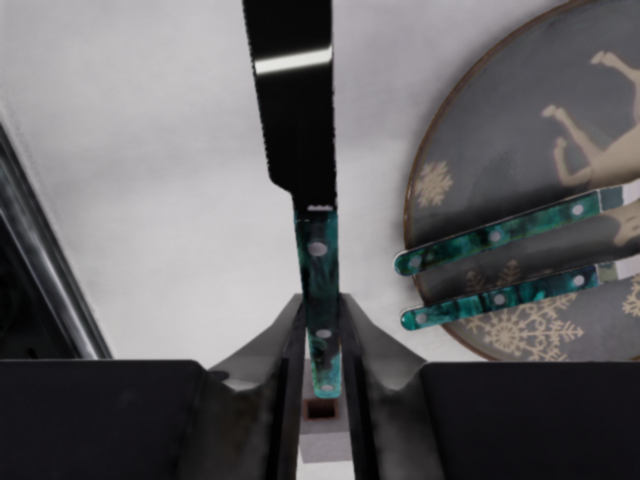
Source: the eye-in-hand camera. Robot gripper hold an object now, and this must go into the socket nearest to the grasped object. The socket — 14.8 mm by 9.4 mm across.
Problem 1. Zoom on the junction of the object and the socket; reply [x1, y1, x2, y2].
[270, 320, 390, 440]
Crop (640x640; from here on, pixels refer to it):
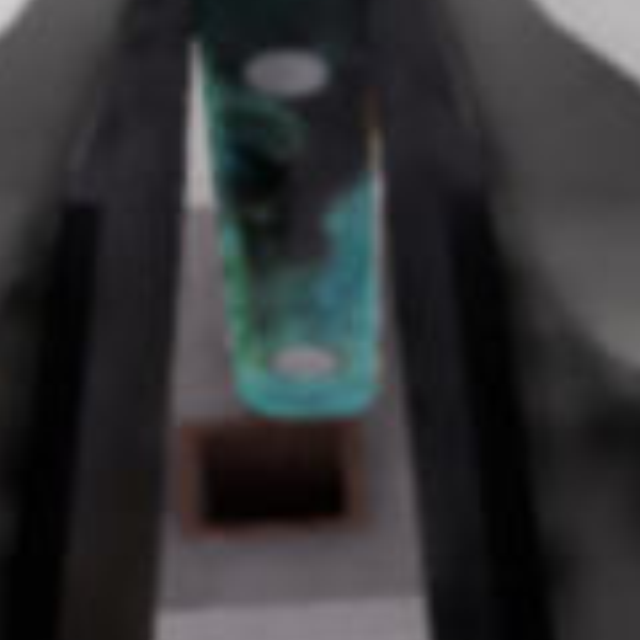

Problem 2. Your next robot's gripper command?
Roll the object 3.2 degrees counterclockwise, as seen from its tail end. Move the object 4.5 mm left and 1.6 mm to the near side. Then guide it straight in.
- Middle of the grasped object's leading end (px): (310, 382)
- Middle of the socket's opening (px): (270, 474)
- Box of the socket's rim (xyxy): [194, 422, 349, 528]
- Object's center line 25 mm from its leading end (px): (301, 253)
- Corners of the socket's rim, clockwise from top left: (194, 431), (343, 422), (349, 519), (195, 528)
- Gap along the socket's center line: 15.4 mm
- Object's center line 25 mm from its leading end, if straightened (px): (300, 250)
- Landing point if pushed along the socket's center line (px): (315, 453)
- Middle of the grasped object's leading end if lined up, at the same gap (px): (263, 405)
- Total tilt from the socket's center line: 0.5 degrees
